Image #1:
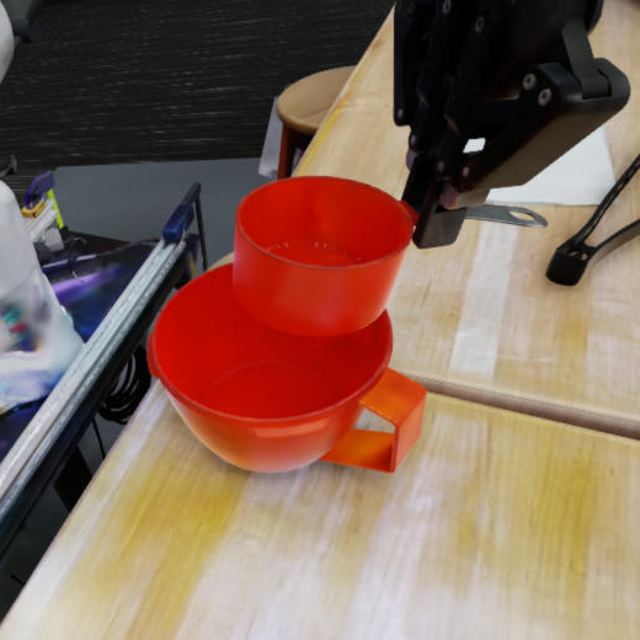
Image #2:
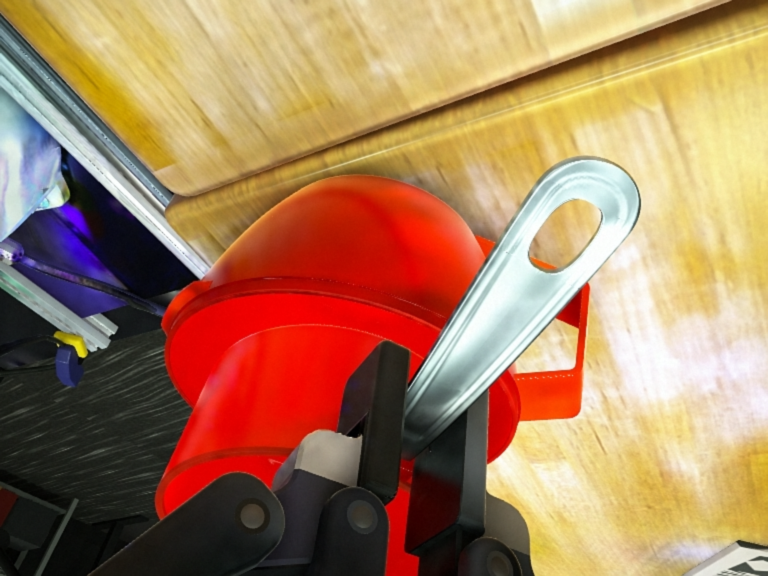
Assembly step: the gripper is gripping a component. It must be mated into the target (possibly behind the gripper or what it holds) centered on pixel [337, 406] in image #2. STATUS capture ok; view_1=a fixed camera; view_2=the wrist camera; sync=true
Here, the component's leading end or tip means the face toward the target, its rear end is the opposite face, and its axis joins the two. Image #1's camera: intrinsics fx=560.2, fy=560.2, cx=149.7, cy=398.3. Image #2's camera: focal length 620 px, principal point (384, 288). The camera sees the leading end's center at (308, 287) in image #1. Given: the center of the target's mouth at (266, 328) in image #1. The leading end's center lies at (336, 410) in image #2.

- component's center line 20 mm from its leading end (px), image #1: (314, 257)
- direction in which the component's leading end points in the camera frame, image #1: [0.05, 0.66, 0.75]
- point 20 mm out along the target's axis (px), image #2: (325, 453)
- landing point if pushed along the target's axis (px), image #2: (347, 369)
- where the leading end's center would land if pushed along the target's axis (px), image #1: (307, 309)

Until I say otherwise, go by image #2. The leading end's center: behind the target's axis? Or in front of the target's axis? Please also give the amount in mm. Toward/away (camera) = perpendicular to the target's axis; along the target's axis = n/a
28 mm in front

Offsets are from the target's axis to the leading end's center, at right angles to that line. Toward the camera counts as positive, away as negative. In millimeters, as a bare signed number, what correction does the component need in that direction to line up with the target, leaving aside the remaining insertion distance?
-28

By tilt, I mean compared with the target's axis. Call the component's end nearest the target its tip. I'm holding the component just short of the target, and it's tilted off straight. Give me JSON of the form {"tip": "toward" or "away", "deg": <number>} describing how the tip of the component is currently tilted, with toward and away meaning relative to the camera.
{"tip": "away", "deg": 7}

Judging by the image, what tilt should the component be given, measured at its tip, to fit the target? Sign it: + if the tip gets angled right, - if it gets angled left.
2°

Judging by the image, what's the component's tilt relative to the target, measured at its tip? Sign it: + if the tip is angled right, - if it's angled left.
-2°
